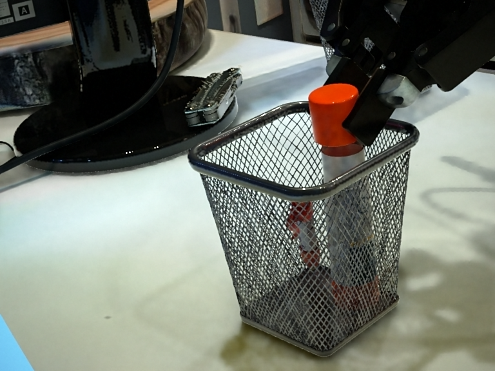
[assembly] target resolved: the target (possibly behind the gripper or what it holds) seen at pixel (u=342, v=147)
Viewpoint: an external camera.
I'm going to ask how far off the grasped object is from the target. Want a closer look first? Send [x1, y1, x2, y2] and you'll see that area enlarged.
[300, 70, 400, 170]
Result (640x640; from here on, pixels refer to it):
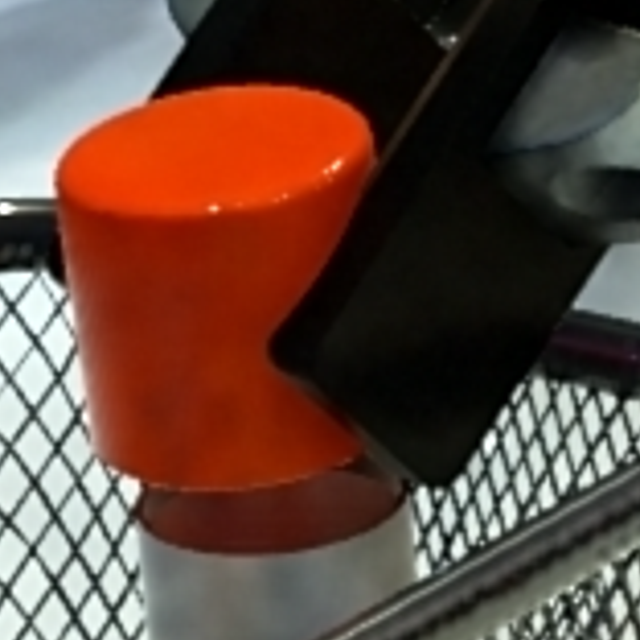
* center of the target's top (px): (271, 497)
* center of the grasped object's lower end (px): (248, 419)
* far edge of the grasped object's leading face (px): (242, 352)
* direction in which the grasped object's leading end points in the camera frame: [0.17, 0.87, 0.46]
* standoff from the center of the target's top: 7.0 mm
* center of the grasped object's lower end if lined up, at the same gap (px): (265, 421)
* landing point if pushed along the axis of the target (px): (255, 495)
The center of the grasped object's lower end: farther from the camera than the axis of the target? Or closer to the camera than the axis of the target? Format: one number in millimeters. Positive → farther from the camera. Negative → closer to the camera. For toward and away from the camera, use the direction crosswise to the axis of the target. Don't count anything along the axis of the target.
+0.8
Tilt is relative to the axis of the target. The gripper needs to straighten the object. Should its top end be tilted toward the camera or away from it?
away
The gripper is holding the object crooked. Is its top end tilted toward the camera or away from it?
toward
